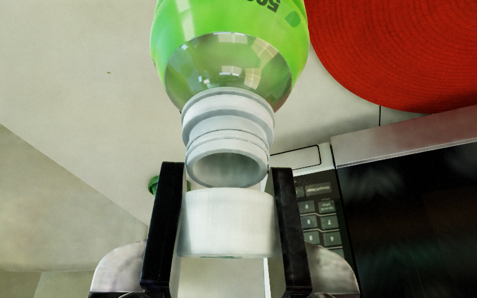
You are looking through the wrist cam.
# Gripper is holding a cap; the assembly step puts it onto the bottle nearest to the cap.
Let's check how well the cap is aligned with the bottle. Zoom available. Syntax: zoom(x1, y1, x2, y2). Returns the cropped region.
zoom(130, 128, 300, 298)
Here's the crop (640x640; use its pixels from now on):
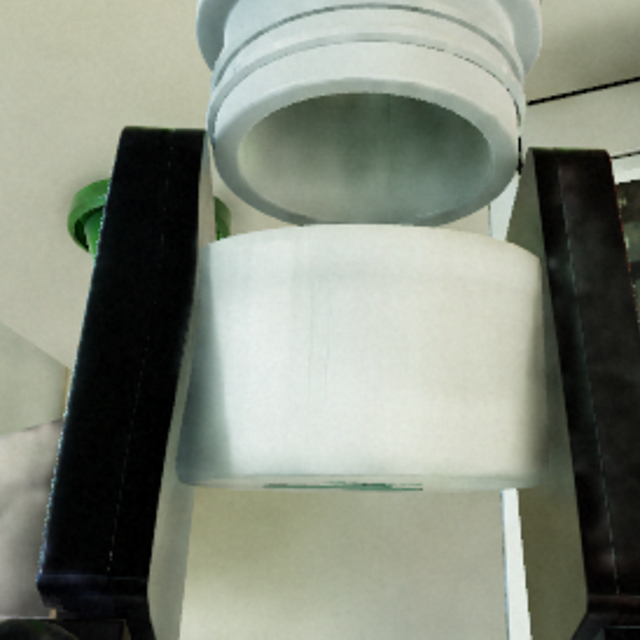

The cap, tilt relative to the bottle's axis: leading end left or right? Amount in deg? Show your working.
Leading end at [365, 264]
10 mm back along its center line: [363, 389]
If it were straight, that would be at [363, 381]
The difference has a component of 0.9 px right
At about 12.8 px/mm, that's 0.9 / 12.8 = 0.1 mm
Its tail end leans asin(0.1 / 10) = 1° that way, so its leading end points left
Final answer: Left, 1 degree

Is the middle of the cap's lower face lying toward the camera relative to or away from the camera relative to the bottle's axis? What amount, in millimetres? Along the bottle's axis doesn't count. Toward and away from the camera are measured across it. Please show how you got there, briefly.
Leading end at [365, 264], bottle at [365, 166]
Gap along the axis ≈ 7.2 mm
Pushed straight on, it lands at [367, 188]
Its miss has a component of 22.4 px away from the camera
Scale that way ≈ 6.07 px/mm
Offset = 22.4 / 6.07 = 3.7 mm
Final answer: Away, 3.7 mm

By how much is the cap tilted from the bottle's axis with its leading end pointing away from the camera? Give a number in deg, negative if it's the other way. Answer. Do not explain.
-14
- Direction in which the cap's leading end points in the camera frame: [0.00, -0.93, 0.36]
